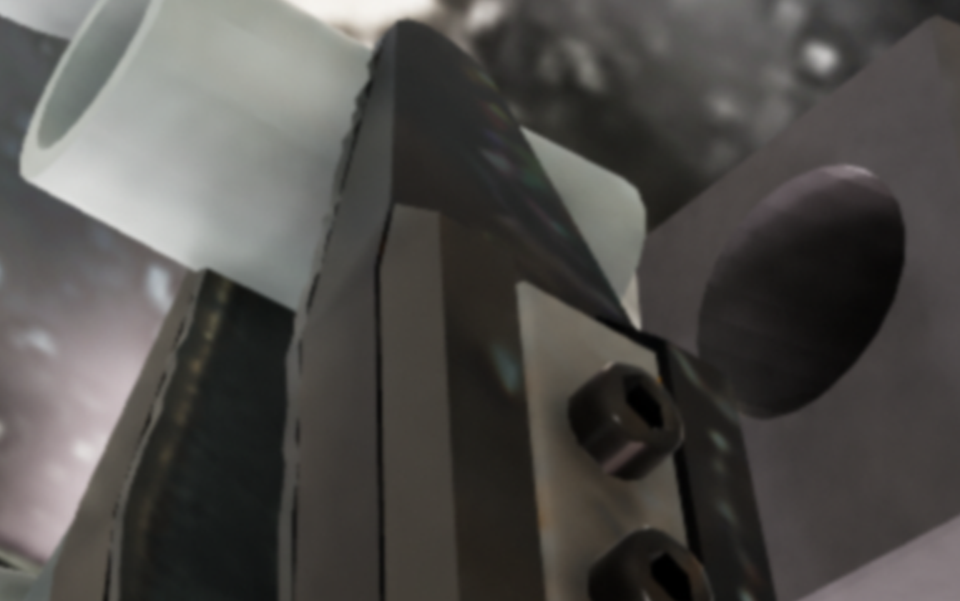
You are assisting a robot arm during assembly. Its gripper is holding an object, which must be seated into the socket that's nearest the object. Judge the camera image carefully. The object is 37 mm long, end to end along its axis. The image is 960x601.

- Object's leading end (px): (545, 287)
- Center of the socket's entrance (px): (795, 290)
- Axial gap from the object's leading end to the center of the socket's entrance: 19.3 mm
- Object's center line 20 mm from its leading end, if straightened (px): (300, 209)
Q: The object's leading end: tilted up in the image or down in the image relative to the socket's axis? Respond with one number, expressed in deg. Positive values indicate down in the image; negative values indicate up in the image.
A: +9
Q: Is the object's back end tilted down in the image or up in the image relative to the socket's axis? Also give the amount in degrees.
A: 9° up
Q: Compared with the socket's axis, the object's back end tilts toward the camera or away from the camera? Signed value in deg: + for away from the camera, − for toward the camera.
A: +1
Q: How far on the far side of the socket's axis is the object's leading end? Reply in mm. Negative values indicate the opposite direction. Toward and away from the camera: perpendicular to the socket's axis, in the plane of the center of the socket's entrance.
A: +2.5
